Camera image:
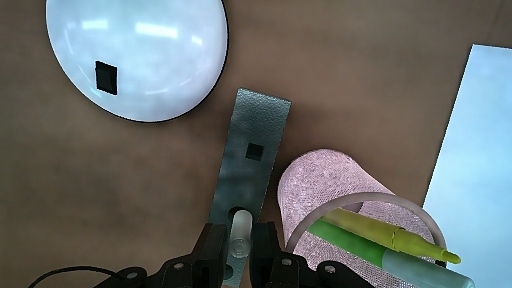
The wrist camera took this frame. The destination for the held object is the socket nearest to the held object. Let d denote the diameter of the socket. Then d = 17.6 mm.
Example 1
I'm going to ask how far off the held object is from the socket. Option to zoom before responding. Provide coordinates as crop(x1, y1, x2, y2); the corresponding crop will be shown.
crop(200, 180, 300, 280)
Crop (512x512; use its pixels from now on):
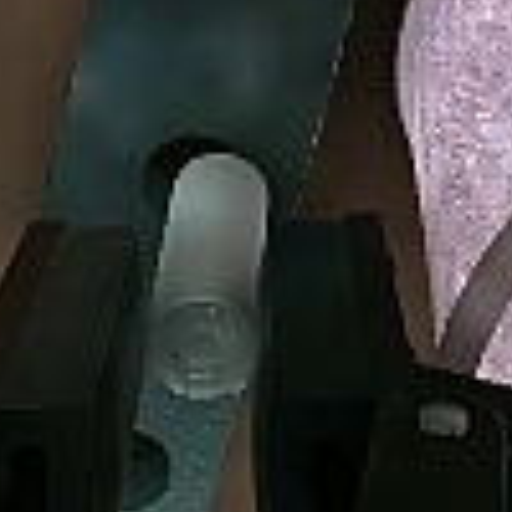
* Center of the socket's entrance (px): [195, 184]
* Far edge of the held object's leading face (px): [213, 237]
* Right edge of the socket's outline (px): [249, 193]
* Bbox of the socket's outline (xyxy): [141, 136, 249, 232]
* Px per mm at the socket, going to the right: 6.1
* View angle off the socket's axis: 31.2°
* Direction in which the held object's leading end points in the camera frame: [0.01, -0.22, 0.97]
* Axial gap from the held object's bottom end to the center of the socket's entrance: 2.6 mm
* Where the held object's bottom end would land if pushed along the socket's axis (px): [221, 186]
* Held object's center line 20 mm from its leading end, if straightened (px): [209, 269]
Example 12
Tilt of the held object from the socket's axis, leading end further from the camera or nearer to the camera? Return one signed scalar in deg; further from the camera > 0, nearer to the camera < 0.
+1.0
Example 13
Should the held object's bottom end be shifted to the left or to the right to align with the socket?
Left
